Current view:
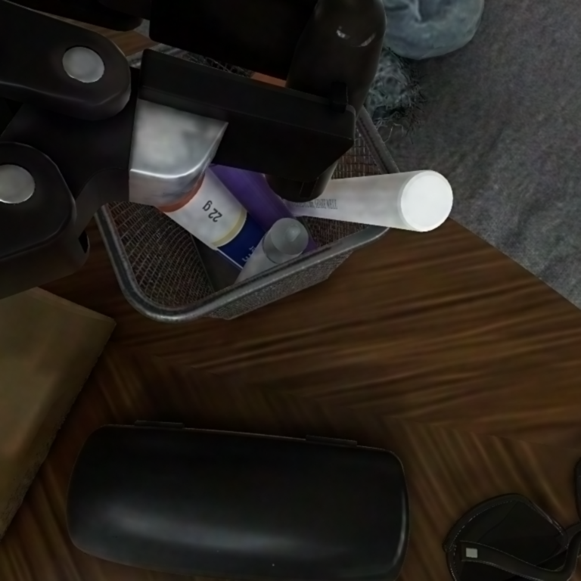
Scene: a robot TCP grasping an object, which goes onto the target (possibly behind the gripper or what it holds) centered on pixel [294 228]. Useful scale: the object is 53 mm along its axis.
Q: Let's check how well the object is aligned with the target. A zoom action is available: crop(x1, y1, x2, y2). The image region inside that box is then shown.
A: crop(210, 120, 370, 280)
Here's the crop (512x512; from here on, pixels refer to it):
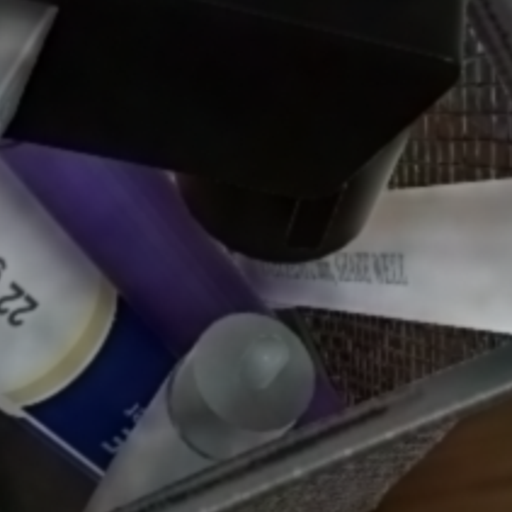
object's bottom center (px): (277, 168)
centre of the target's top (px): (268, 347)
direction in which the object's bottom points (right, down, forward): [-0.17, 0.24, 0.96]
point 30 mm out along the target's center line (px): (261, 212)
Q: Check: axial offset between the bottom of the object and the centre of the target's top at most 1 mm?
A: no
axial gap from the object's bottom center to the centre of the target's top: 2.63 cm
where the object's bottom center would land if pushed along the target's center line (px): (280, 293)
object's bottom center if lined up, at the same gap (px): (262, 232)
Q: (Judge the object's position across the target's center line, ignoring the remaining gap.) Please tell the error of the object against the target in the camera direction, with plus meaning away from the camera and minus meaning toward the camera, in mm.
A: +6.1 mm
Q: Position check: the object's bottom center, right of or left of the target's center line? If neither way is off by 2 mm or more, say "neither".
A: neither
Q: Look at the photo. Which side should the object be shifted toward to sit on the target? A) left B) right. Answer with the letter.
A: A
